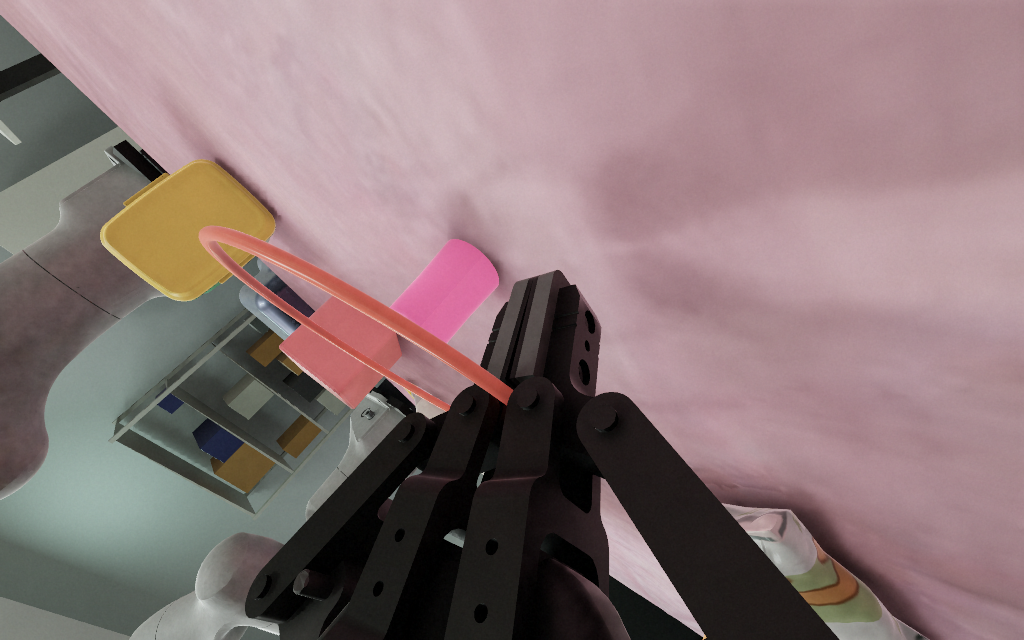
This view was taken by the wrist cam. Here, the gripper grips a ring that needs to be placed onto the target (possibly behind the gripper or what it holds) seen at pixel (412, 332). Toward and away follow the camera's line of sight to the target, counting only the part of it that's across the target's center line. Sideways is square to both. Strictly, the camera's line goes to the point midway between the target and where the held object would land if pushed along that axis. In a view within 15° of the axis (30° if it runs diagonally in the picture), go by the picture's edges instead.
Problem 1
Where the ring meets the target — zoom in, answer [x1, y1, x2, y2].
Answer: [100, 40, 700, 640]
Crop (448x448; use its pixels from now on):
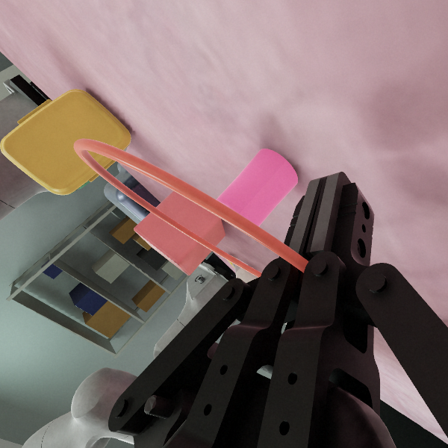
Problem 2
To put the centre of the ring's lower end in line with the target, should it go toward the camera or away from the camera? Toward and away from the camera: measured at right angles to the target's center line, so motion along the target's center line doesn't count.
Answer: Away
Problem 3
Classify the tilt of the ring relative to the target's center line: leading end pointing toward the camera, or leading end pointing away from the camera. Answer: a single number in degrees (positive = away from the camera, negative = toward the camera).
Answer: -4
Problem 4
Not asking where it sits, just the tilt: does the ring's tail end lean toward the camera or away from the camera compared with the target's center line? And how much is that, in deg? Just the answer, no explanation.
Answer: Away, 4 degrees
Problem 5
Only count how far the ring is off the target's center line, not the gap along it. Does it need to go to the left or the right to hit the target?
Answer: left
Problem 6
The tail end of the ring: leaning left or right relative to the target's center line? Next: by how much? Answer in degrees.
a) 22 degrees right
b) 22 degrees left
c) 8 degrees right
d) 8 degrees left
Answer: c
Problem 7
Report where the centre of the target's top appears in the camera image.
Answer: [233, 218]
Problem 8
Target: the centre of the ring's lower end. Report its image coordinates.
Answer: [224, 238]
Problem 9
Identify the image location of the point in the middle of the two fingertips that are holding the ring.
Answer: [335, 203]
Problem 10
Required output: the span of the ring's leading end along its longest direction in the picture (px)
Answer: 325 px
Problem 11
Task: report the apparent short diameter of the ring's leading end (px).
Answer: 41 px
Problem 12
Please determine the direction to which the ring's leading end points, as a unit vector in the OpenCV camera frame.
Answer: [0.48, -0.82, 0.32]
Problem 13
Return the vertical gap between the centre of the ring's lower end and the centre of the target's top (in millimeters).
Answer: 14.4 mm
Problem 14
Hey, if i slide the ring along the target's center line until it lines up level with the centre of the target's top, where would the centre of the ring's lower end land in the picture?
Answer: [243, 217]
